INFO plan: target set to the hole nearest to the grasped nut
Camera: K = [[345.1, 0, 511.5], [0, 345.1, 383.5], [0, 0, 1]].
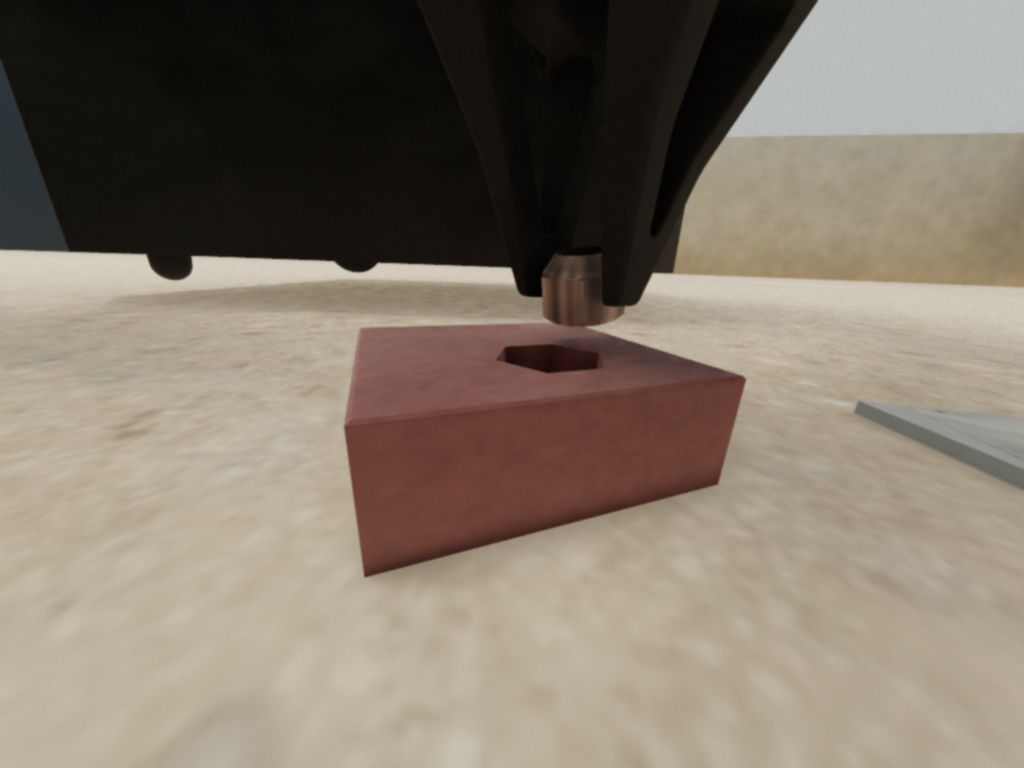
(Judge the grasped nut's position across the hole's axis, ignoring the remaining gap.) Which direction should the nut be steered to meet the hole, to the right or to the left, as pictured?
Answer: It should be steered to the left.
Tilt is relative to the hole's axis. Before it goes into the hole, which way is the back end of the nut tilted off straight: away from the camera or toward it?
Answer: The back end is tilted 11° toward the camera.
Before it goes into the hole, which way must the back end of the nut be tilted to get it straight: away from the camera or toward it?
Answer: The back end must be tilted 11° away from the camera.
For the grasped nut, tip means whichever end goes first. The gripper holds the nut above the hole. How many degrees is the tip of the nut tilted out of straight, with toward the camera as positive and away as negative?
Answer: -11°
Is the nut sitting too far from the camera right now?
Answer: Yes
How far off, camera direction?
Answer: 13.2 mm too far from the camera.
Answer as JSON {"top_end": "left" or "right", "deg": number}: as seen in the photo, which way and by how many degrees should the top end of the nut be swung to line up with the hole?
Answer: {"top_end": "right", "deg": 5}
